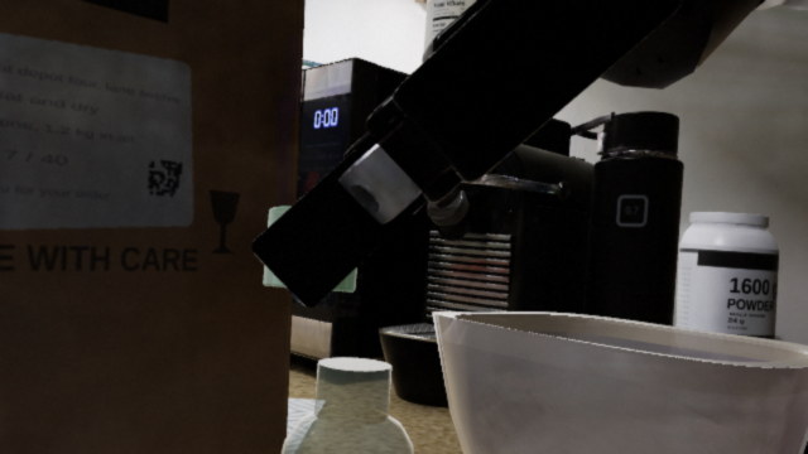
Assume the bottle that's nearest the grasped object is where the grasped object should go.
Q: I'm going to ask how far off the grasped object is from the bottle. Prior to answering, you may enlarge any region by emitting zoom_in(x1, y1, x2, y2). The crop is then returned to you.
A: zoom_in(140, 174, 420, 454)
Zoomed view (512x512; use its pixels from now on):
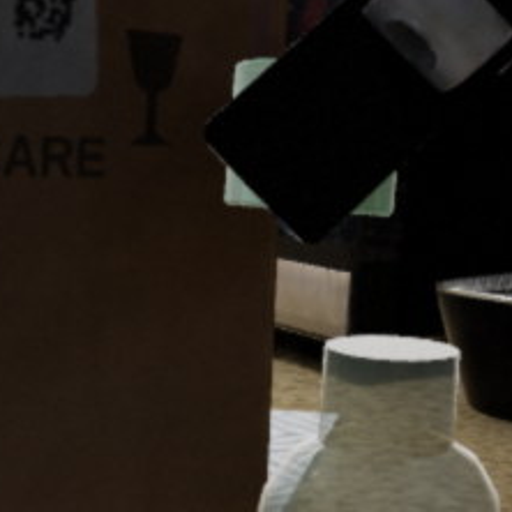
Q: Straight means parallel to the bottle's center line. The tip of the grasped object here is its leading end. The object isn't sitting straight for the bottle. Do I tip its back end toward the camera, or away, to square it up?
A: Toward
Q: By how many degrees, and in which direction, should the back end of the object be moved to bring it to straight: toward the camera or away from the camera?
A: 4.5°, toward the camera
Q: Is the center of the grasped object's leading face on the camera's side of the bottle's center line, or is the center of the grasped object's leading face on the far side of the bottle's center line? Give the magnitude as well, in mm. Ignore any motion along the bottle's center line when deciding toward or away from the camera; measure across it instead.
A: 6.8 mm to the far side
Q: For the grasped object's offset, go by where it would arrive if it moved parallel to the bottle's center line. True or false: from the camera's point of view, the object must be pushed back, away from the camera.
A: False
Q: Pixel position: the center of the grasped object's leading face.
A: (309, 210)
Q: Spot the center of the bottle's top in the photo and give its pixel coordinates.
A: (392, 347)
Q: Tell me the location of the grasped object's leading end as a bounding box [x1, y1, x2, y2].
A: [224, 203, 392, 216]
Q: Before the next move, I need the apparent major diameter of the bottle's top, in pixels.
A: 136
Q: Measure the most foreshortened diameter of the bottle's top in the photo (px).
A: 24
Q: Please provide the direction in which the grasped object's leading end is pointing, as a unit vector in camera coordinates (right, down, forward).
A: [-0.07, 0.99, -0.11]
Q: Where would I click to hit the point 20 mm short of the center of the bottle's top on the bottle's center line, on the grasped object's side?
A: (402, 205)
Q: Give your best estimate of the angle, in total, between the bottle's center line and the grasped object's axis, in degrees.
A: 4.5
